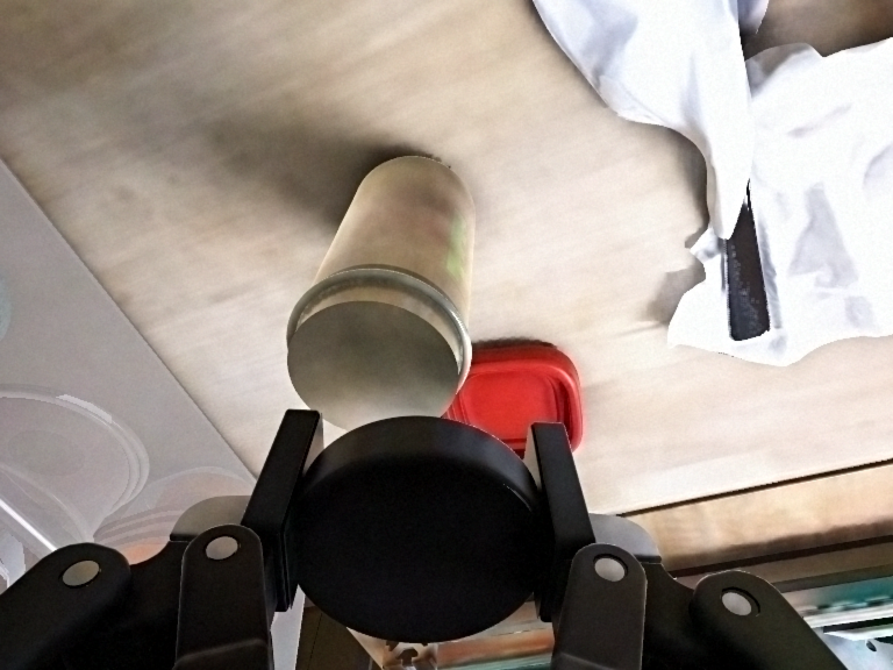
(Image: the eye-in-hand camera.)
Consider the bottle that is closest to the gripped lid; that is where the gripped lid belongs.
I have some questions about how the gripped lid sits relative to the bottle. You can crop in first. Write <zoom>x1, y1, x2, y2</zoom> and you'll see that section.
<zoom>290, 220, 740, 670</zoom>
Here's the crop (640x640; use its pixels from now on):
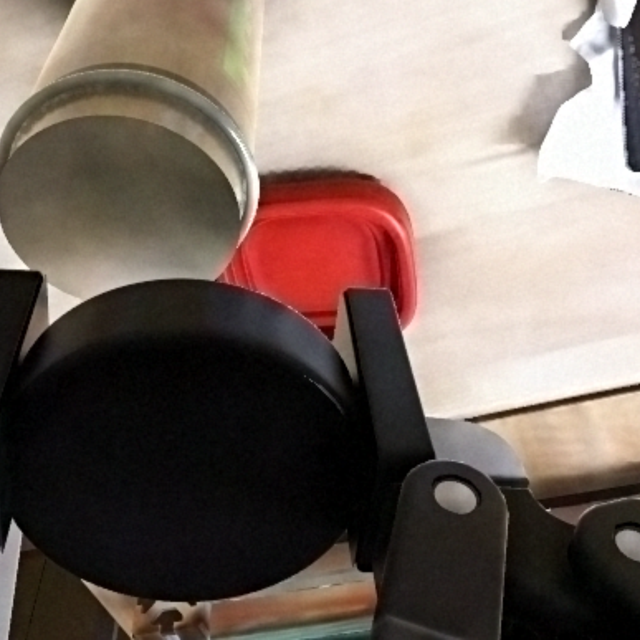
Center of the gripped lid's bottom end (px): [184, 420]
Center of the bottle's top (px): [118, 219]
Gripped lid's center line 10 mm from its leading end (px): [181, 473]
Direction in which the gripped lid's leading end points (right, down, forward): [0.00, -0.45, 0.89]
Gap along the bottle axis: 42.0 mm
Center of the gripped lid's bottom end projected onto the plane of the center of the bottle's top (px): [208, 234]
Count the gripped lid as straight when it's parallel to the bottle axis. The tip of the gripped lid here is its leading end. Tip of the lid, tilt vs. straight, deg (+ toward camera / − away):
-9°
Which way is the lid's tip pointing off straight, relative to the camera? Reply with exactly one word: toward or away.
away
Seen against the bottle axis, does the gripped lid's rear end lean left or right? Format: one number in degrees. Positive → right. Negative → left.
+2
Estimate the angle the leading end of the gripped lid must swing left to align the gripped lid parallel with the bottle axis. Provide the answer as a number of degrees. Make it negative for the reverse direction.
-2
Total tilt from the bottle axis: 9°
